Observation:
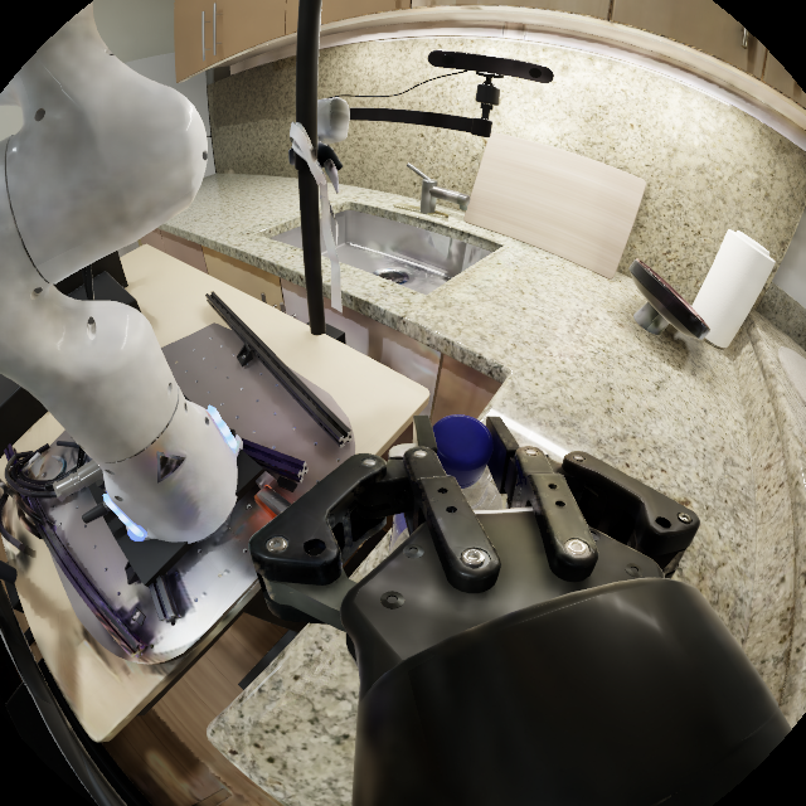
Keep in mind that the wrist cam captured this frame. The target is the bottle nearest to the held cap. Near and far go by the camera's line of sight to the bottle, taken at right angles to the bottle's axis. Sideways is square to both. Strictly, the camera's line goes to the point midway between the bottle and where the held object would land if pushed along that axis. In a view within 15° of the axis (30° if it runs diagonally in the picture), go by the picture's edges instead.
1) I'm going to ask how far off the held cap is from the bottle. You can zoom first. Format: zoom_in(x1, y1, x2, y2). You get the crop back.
zoom_in(370, 410, 510, 550)
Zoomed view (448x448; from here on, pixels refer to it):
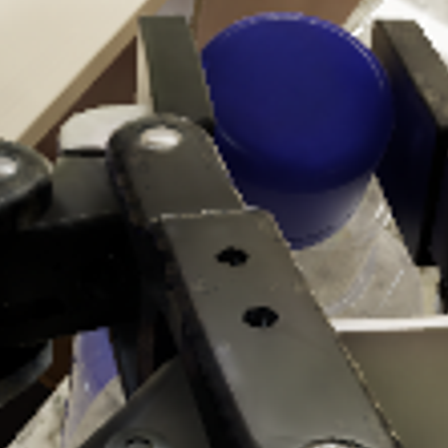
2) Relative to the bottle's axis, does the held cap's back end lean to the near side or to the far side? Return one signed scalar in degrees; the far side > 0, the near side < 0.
-2
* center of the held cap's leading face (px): (271, 167)
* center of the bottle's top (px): (319, 181)
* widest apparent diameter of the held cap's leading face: 191 px
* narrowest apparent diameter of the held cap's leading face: 163 px
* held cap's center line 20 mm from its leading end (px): (293, 95)
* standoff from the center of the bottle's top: 3.4 mm
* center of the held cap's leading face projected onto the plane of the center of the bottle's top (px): (267, 178)
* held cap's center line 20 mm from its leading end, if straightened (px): (296, 91)
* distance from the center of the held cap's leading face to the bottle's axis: 8.4 mm
